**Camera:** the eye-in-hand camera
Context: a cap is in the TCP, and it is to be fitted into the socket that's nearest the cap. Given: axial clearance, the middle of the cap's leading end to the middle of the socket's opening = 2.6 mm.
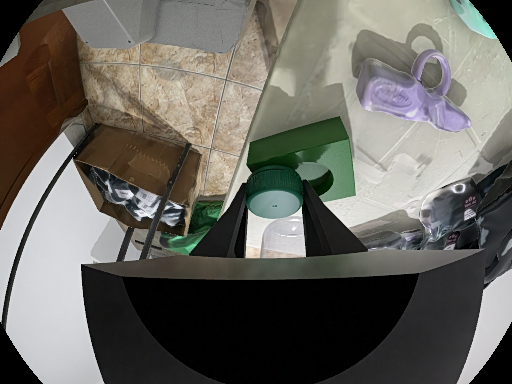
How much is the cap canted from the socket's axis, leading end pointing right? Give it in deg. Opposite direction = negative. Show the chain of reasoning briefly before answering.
Leading end at [274, 185]
10 mm back along its center line: [274, 195]
If it were straight, that would be at [273, 195]
The difference has a component of 0.9 px right
At about 1.35 px/mm, that's 0.9 / 1.35 = 0.7 mm
Its rear end leans asin(0.7 / 10) = 4° that way, so its leading end points left
Answer: -4

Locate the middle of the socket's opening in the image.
[305, 182]

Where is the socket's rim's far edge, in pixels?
[303, 199]

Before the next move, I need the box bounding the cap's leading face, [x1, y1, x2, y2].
[246, 165, 302, 201]

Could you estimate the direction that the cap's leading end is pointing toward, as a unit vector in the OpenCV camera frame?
[0.02, -0.79, 0.61]

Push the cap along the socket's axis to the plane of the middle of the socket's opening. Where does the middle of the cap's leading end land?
[274, 182]
